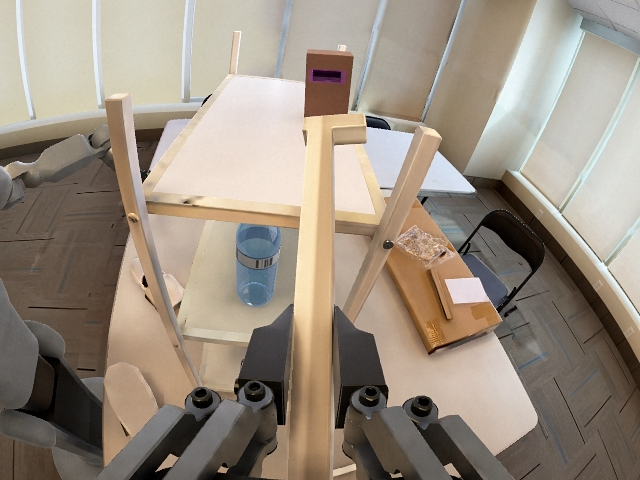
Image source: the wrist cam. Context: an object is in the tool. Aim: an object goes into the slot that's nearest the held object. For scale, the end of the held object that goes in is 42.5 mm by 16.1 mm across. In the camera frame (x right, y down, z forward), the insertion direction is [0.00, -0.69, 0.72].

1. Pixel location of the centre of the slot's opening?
(327, 76)
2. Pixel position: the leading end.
(334, 123)
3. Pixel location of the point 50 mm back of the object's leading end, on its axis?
(335, 171)
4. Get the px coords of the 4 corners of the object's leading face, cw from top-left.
(303, 116), (364, 112), (365, 130), (306, 134)
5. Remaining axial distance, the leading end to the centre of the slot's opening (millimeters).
Unclear from nearly end-on: roughly 201 to 248 mm. A look from the side would settle it.
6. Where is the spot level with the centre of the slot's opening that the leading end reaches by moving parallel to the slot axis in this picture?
(327, 63)
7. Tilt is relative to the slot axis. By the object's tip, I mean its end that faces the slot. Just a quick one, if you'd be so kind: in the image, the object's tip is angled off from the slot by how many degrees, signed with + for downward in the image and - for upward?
-12.7°
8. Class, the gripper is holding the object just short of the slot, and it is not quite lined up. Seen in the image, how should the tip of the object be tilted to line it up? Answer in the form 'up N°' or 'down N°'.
down 12.7°
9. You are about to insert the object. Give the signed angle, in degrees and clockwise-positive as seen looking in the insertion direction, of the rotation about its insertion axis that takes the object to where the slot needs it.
+10.2°
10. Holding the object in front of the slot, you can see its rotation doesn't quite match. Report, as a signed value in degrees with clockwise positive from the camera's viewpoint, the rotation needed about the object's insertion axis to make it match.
+10.2 degrees
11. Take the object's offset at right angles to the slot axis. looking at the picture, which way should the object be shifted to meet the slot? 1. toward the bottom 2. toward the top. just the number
1
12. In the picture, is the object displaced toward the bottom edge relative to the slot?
No
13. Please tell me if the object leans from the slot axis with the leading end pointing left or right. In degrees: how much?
right, 1.5°
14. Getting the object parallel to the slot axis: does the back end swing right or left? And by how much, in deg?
right, 1.5°
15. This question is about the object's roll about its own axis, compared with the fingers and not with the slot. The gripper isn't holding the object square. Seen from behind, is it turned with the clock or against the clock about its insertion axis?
It's turned against the clock.
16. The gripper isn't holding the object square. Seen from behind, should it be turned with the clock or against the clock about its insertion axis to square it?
It should be turned with the clock.
